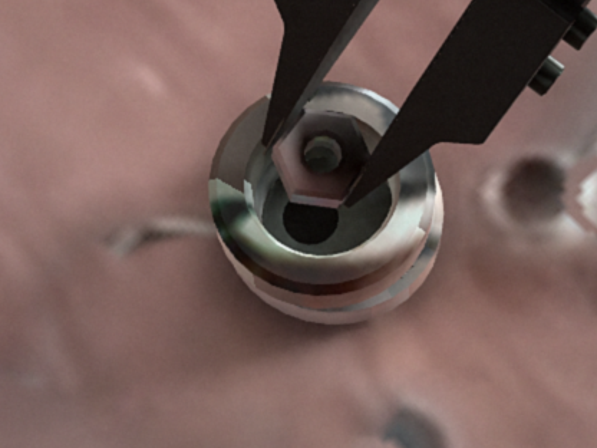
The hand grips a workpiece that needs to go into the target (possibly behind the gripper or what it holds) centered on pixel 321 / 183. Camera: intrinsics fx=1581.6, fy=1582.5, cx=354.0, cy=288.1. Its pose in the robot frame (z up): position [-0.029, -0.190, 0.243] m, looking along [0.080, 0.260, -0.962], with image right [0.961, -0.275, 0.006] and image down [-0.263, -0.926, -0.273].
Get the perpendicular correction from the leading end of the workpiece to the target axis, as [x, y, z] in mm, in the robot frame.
[-0.2, -1.6, 0.0]

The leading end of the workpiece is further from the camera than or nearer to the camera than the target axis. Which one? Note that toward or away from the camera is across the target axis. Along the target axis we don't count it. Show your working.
Lower end at [320, 164], target at [321, 183]
Gap along the axis ≈ 4.4 mm
Pushed straight in, it lands at [320, 173]
Its miss has a component of 9.4 px further from the camera
Scale that way ≈ 5.68 px/mm
Offset = 9.4 / 5.68 = 1.7 mm
Final answer: further

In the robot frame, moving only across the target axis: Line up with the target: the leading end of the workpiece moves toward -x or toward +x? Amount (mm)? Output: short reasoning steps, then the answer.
Move to the right ≈ 0.1 mm, along [0.97, -0.23, 0.00]
Move further from the camera ≈ -1.7 mm, along [0.23, 0.97, 0.00]
x: 0.1 × 0.97 + -1.7 × 0.23 = -0.3 mm
Final answer: 0.3 mm -x

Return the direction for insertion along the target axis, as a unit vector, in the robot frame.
[0.00, 0.00, -1.00]

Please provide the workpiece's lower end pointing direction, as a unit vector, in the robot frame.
[-0.01, 0.19, -0.98]

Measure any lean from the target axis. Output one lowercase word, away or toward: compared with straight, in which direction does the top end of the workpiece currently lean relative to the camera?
toward

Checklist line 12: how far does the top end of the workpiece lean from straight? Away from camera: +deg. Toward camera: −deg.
-10°

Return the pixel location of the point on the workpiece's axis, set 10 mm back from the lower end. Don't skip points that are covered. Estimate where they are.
[323, 153]

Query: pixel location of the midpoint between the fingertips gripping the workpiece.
[305, 182]

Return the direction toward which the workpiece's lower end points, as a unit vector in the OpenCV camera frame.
[-0.07, 0.10, 0.99]

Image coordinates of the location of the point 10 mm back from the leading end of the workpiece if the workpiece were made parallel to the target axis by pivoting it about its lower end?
[319, 142]
